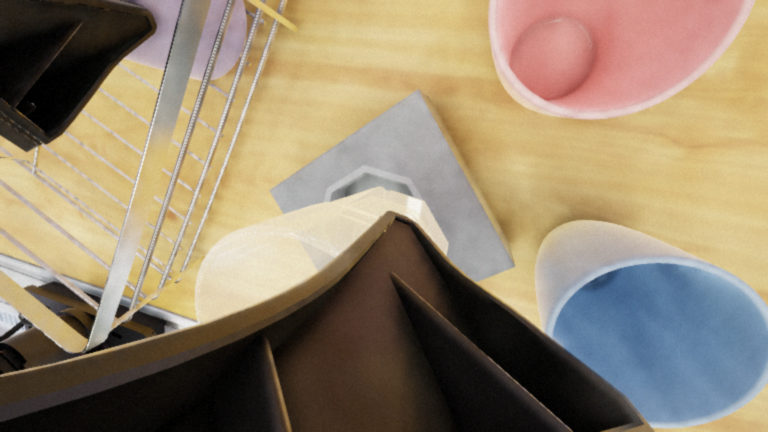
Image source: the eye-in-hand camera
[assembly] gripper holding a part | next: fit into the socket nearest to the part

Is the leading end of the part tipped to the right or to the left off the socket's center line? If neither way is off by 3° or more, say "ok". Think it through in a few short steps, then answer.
Leading end at (389, 244)
10 mm back along its center line: (383, 251)
If it were straight, that would be at (384, 250)
The difference has a component of 1.4 px to the left
At about 1.79 px/mm, that's 1.4 / 1.79 = 0.8 mm
Its back end leans asin(0.8 / 10) = 5° that way, so its leading end points to the right
Final answer: right
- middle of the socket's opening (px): (373, 227)
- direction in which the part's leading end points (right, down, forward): [0.35, -0.30, 0.89]
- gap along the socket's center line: 33.7 mm
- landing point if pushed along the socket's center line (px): (402, 227)
